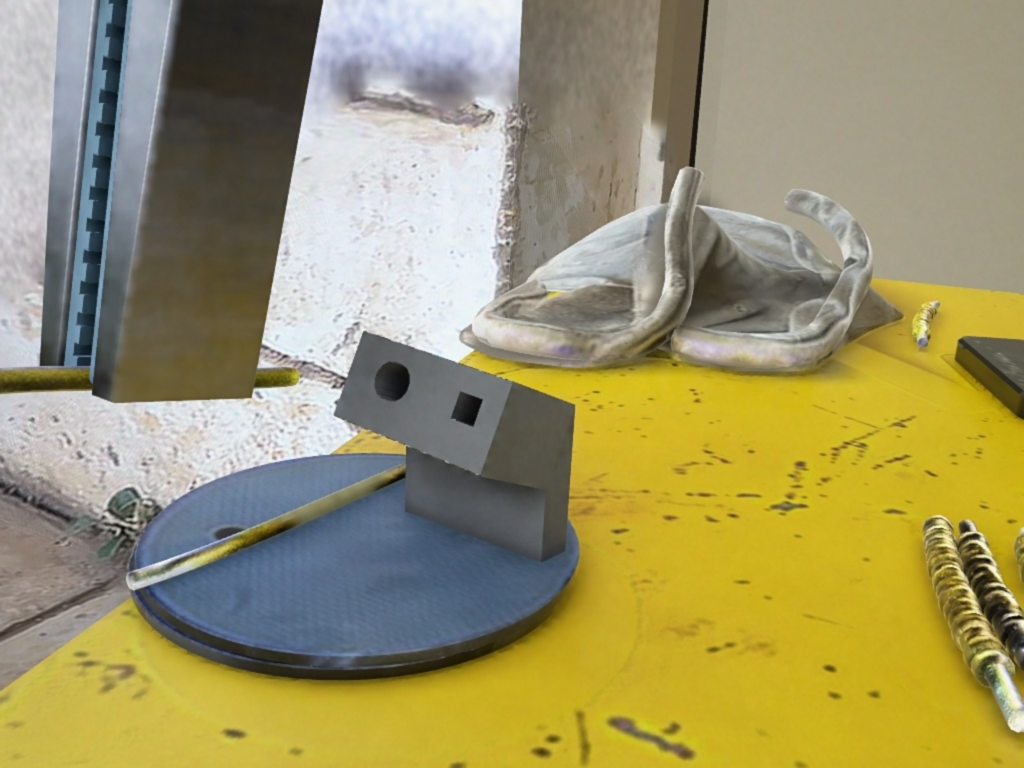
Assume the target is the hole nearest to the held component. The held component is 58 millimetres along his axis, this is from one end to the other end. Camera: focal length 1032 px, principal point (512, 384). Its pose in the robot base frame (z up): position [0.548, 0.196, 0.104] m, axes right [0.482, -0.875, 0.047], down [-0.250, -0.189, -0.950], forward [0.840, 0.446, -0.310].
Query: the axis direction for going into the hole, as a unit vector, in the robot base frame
[0.91, -0.08, -0.41]
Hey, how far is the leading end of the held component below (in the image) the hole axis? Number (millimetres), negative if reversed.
+4.0
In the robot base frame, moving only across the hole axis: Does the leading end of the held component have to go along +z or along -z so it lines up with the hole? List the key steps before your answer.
Move toward the bottom of the picture ≈ -4.0 mm, along [-0.41, 0.05, -0.91]
Move to the far side ≈ -4.4 mm, along [0.09, 1.00, 0.01]
z: -4.0 × -0.91 + -4.4 × 0.01 = 3.6 mm
So: +z
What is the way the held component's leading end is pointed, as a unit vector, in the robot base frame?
[0.97, -0.10, -0.22]
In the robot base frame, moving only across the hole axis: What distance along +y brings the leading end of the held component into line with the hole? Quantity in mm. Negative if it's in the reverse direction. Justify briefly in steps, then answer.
Move toward the bottom of the picture ≈ -4.0 mm, along [-0.41, 0.05, -0.91]
Move to the far side ≈ -4.4 mm, along [0.09, 1.00, 0.01]
y: -4.0 × 0.05 + -4.4 × 1.0 = -4.6 mm
So: -4.6
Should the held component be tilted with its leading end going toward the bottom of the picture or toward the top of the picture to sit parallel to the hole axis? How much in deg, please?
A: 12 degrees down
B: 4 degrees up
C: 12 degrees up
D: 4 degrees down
A
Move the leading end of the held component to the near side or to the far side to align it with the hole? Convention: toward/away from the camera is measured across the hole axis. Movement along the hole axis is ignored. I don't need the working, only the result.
Near side
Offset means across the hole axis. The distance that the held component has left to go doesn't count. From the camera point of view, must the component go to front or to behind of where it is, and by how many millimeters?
To front, 4.4 mm
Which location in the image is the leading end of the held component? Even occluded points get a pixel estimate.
(294, 376)
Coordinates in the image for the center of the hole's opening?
(391, 381)
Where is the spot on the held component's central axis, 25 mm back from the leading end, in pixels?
(172, 377)
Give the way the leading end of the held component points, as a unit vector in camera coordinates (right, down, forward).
[0.54, -0.02, 0.84]
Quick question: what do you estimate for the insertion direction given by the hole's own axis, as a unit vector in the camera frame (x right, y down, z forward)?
[0.49, 0.18, 0.85]
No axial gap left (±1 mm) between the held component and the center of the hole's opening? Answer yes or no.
No
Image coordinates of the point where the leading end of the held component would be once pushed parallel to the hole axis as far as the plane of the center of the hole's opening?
(367, 396)
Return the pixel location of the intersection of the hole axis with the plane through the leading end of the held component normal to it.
(320, 358)
